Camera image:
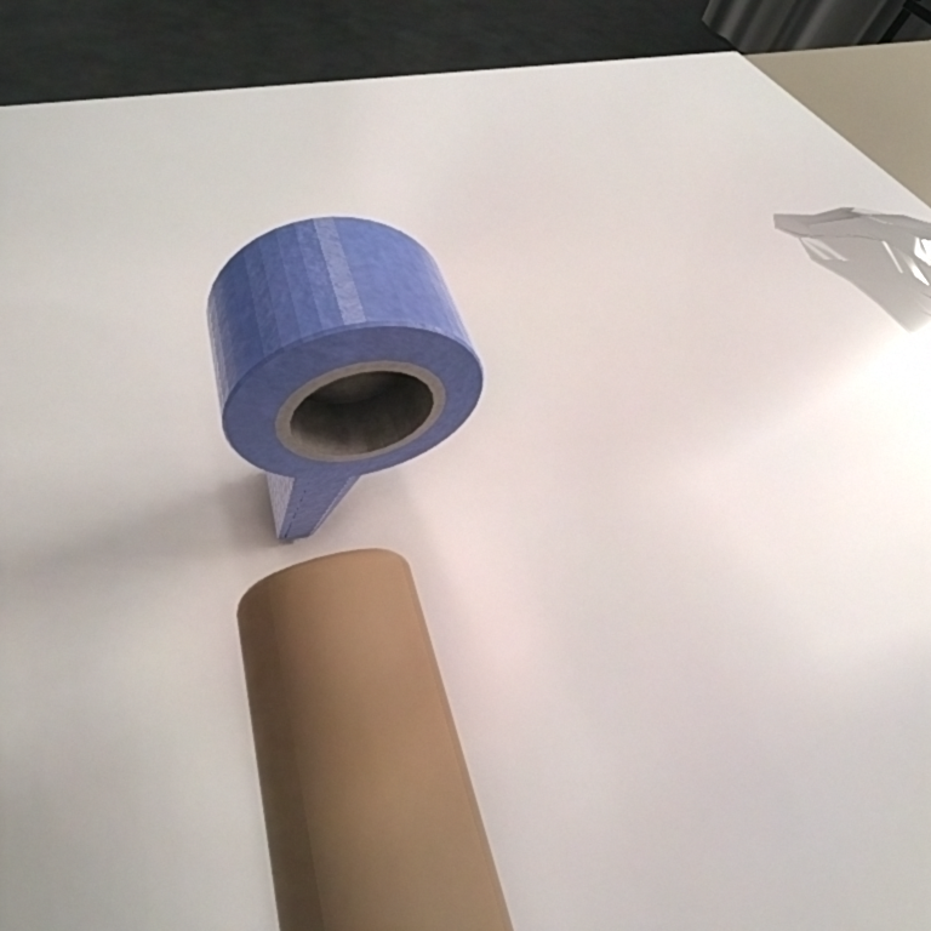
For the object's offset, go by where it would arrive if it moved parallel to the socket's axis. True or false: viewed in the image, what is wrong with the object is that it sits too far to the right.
False

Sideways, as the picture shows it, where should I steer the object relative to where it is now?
Further right

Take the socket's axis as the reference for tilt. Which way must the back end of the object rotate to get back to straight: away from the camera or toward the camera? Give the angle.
Toward the camera, 1.8°

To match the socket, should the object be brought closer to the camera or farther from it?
Farther

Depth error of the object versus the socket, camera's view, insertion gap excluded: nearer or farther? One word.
nearer

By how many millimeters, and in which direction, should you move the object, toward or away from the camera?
1 mm away from the camera
